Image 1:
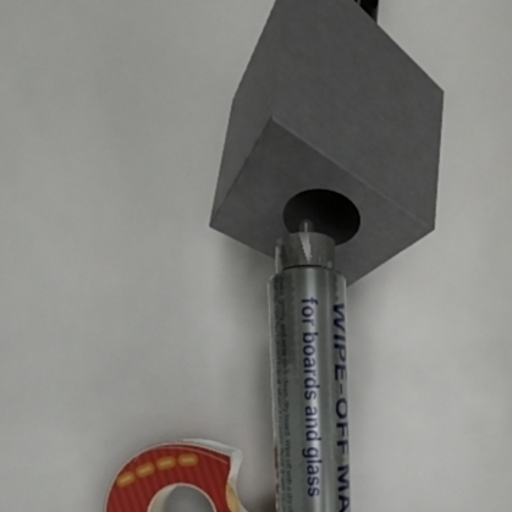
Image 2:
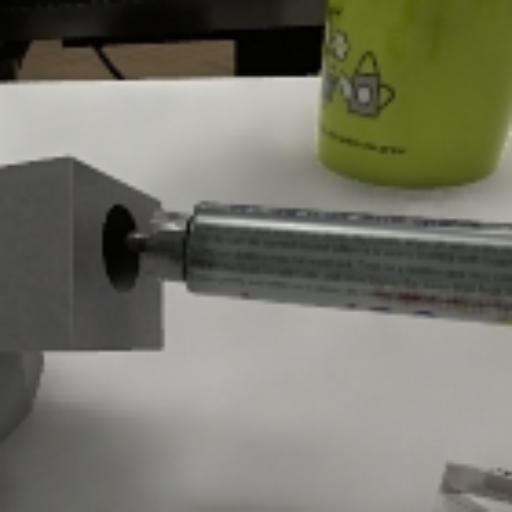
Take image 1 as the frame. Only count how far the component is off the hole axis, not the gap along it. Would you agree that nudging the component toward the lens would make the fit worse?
Yes
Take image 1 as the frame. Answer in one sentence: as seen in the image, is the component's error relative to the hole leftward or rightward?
Its error is leftward.
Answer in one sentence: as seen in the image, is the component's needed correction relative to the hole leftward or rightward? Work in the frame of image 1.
Its needed correction is rightward.
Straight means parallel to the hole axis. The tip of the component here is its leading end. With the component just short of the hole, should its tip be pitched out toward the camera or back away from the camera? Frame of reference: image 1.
Back away from the camera
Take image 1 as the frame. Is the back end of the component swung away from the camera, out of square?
Yes
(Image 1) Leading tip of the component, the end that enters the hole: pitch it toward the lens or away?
Away
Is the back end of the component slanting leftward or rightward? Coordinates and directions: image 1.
It slants rightward.
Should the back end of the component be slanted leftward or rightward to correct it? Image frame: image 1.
It should be slanted leftward.
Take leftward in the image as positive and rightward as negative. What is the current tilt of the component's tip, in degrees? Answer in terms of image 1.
9.7°
